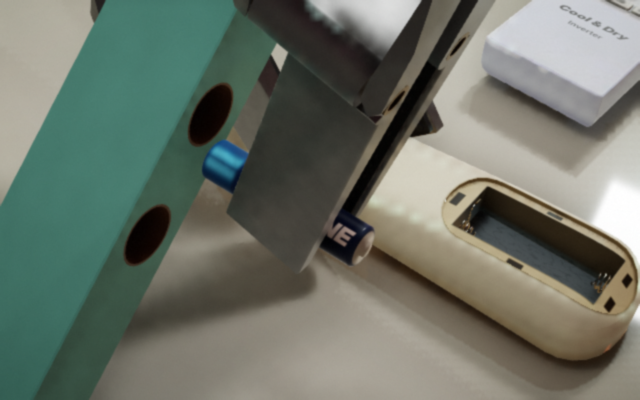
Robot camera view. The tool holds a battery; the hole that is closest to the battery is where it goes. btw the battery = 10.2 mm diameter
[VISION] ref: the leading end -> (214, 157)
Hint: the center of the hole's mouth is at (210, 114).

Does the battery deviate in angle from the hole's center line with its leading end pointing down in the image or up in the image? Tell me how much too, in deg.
1° up

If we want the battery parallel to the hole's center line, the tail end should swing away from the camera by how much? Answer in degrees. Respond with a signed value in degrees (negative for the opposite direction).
0

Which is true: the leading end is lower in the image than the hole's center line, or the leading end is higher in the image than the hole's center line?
Lower

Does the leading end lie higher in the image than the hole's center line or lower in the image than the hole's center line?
Lower

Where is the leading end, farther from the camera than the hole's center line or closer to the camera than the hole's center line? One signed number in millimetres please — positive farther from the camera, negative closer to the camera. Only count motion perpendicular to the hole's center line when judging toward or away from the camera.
-4
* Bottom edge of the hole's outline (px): (194, 143)
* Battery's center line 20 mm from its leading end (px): (281, 198)
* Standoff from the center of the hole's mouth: 8 mm
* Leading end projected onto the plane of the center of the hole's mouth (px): (186, 142)
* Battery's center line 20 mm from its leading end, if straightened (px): (281, 196)
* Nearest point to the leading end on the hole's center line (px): (238, 130)
